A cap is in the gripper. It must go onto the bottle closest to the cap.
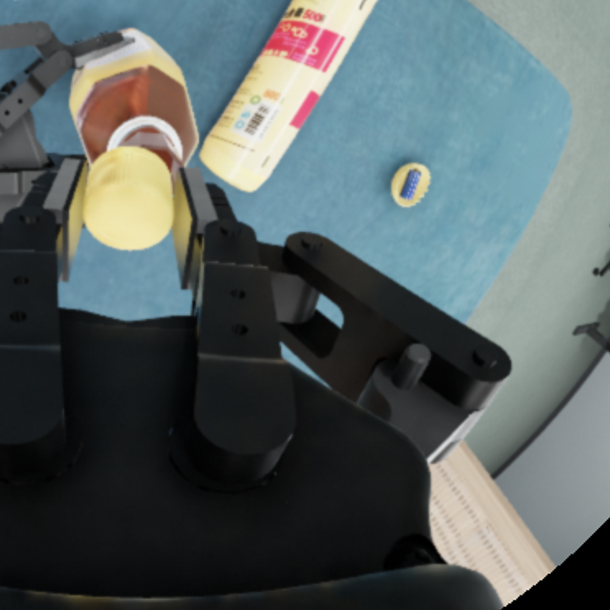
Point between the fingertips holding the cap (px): [129, 199]
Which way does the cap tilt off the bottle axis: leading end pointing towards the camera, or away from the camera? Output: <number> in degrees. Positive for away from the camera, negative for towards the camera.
-10
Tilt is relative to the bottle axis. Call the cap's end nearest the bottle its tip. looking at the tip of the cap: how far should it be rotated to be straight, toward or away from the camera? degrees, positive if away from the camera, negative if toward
+10°
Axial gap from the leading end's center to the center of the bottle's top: 3.9 mm
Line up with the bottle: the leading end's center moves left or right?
Right
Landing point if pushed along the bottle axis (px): [130, 177]
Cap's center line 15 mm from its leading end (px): [130, 209]
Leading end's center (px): [131, 182]
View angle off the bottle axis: 26°
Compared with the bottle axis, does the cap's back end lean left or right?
Left
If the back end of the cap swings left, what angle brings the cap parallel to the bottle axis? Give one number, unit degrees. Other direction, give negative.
-7
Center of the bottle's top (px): [150, 176]
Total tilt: 12°
